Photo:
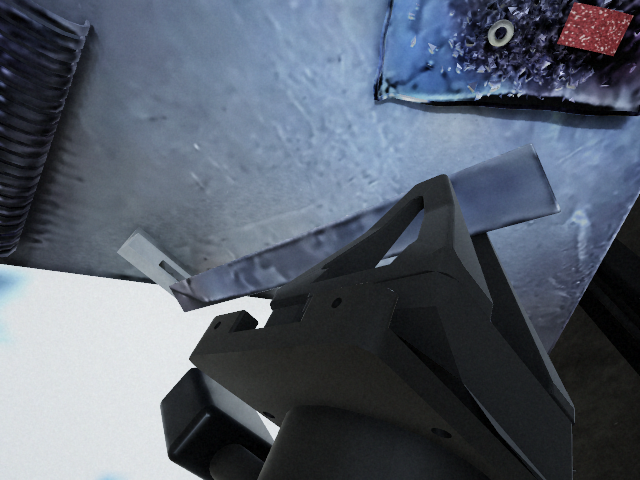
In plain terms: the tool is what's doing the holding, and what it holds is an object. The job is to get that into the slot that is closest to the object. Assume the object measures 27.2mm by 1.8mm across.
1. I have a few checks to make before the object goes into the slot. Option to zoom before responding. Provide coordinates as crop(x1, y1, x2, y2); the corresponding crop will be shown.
crop(120, 250, 250, 380)
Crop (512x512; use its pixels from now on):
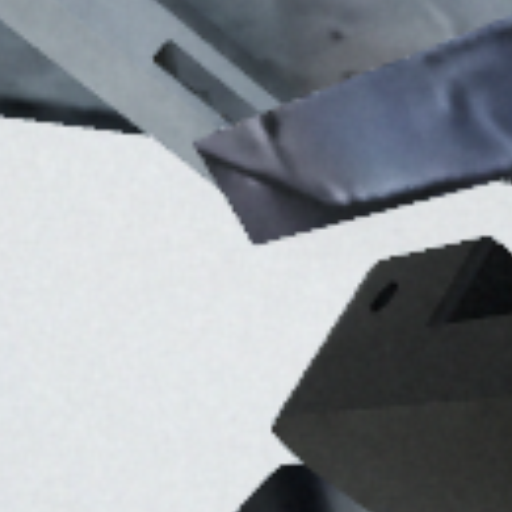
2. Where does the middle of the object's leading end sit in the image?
(225, 193)
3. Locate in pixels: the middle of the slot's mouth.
(215, 93)
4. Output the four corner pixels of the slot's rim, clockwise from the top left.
(168, 37), (278, 127), (262, 148), (150, 59)
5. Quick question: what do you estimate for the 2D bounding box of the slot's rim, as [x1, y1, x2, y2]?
[150, 37, 278, 148]
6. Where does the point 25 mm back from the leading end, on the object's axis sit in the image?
(276, 176)
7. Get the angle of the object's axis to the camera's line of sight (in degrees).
25.1
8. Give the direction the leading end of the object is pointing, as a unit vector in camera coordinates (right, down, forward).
[-0.68, 0.24, 0.69]
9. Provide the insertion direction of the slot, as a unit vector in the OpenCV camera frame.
[-0.67, 0.25, 0.70]
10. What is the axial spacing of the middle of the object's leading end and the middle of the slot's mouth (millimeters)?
2
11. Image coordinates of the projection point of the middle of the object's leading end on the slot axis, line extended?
(218, 92)
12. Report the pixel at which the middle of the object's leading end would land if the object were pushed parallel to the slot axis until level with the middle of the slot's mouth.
(222, 194)
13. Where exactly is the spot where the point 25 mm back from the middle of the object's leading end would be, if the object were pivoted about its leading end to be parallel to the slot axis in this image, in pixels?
(275, 176)
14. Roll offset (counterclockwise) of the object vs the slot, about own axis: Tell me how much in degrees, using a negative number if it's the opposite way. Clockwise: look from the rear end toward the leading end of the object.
-21.2
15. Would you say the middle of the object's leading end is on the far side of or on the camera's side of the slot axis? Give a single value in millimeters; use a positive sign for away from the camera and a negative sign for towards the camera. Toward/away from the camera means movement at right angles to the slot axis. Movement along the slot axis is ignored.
-7
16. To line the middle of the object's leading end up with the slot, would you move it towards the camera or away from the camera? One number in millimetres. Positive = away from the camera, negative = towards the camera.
7
